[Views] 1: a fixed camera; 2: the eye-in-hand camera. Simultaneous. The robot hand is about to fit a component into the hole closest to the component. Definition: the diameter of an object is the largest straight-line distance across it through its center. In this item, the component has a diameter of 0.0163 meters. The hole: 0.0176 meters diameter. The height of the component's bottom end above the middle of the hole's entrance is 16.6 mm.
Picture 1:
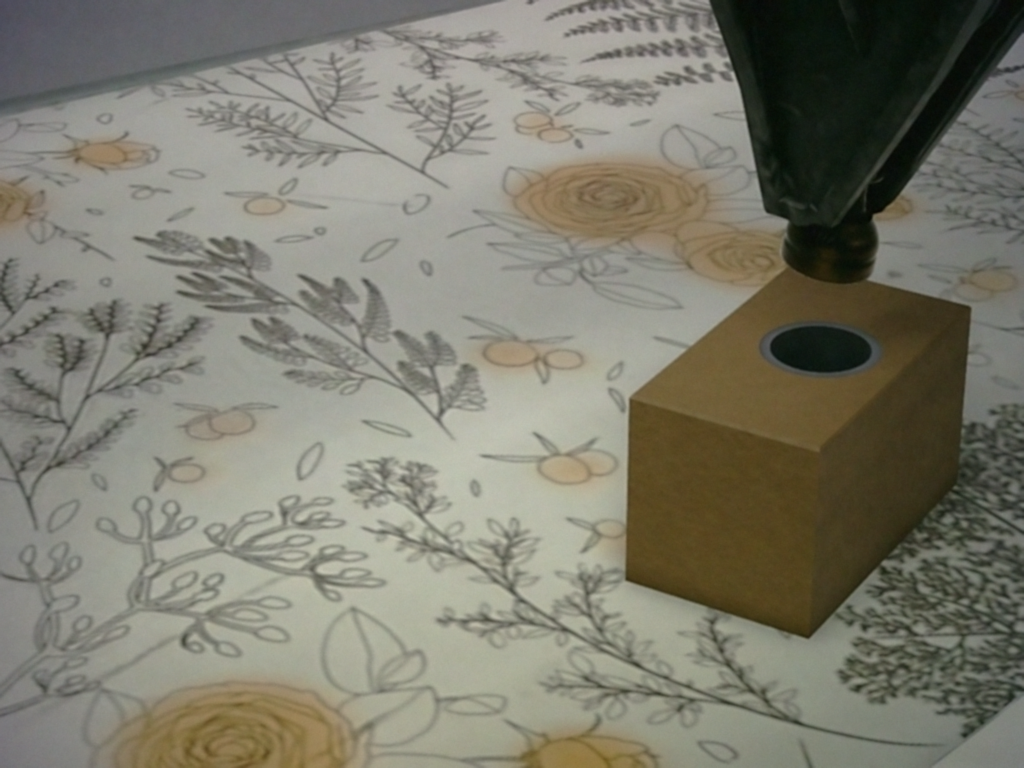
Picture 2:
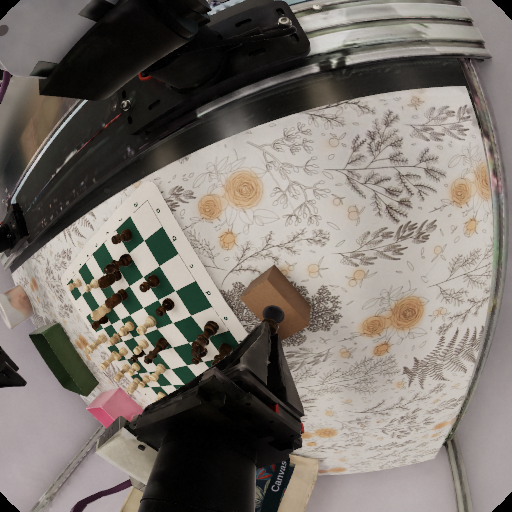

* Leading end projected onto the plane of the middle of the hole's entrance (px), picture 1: [821, 348]
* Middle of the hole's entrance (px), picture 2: [273, 314]
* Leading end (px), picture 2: [269, 324]

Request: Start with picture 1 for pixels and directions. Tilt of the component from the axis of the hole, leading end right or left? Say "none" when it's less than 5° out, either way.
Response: Left

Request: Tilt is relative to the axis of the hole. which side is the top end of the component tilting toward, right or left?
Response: right

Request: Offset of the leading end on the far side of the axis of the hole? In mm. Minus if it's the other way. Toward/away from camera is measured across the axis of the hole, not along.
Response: 0.1
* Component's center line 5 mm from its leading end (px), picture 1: [832, 236]
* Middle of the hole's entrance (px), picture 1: [820, 348]
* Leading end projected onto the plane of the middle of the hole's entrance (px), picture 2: [273, 314]
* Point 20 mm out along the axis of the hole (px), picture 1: [826, 244]
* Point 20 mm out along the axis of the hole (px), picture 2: [269, 326]
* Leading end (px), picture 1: [826, 261]

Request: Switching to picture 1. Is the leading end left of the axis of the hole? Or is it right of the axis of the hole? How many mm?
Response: 0.2 mm right
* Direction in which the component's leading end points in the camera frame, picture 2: [0.33, -0.45, 0.83]

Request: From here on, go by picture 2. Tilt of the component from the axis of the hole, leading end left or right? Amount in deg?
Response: 2.4° right
